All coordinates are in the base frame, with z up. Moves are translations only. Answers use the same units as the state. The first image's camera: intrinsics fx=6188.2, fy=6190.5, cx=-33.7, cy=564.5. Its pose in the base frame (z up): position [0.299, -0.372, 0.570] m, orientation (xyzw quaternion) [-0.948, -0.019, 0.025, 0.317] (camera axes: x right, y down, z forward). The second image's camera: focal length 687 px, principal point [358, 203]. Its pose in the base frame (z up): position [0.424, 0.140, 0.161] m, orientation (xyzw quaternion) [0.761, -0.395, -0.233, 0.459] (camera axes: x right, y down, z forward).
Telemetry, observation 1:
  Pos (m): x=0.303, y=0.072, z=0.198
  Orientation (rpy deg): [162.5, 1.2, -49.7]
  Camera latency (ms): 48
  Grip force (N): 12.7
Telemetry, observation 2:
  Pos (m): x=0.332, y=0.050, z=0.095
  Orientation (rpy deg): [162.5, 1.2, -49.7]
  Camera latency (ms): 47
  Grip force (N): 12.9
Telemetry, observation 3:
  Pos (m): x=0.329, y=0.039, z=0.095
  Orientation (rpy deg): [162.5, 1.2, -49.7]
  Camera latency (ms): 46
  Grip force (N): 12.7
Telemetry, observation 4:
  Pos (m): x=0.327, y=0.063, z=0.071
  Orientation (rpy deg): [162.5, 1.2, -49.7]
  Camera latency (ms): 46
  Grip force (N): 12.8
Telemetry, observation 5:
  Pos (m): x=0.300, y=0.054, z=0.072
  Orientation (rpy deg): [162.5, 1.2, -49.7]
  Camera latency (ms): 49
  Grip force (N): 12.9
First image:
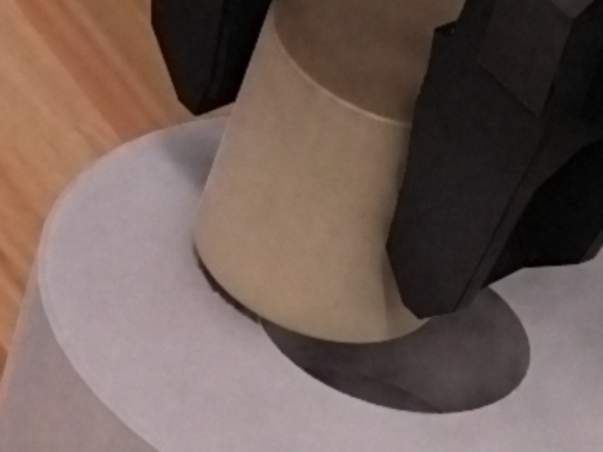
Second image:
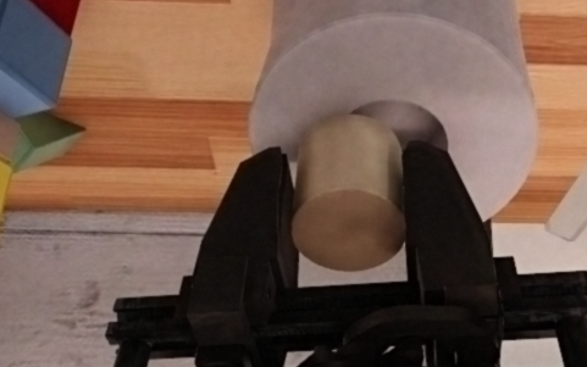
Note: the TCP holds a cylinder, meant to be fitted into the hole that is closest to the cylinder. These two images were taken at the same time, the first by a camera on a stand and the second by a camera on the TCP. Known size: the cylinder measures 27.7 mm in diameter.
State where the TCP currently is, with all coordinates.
x=0.300, y=0.054, z=0.072
